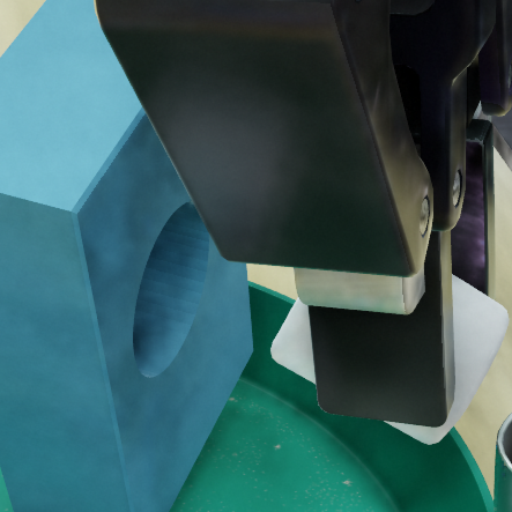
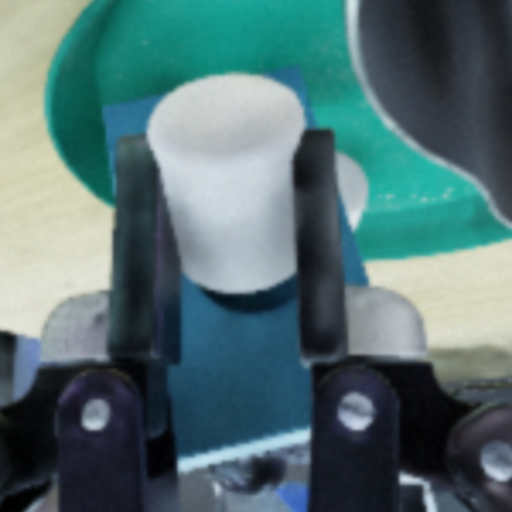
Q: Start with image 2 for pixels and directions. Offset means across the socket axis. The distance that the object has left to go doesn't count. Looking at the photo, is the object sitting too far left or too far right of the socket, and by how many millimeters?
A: Too far left, 2 mm

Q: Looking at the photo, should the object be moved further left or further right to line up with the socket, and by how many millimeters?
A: Further right, 2 mm

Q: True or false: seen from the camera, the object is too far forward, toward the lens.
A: True

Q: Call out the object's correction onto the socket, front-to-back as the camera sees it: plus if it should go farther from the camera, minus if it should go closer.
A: +8 mm

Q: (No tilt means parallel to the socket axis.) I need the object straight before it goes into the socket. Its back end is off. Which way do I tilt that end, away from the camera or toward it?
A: Toward the camera.
